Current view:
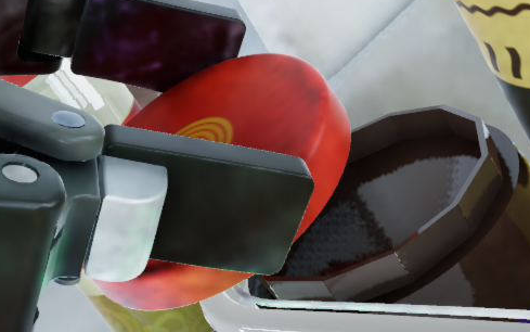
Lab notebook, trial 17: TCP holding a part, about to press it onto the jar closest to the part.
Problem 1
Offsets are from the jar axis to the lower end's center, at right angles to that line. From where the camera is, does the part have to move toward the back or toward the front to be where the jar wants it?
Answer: front
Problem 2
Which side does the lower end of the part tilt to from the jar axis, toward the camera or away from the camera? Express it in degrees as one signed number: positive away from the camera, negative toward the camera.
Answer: 10
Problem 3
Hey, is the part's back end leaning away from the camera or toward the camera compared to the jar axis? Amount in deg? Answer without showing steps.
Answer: 10° toward
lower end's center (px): (216, 189)
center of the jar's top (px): (360, 186)
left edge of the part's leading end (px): (93, 274)
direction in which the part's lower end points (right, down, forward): [0.51, 0.71, 0.49]
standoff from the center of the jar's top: 13.7 mm
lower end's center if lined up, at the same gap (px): (329, 135)
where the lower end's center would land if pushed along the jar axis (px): (248, 237)
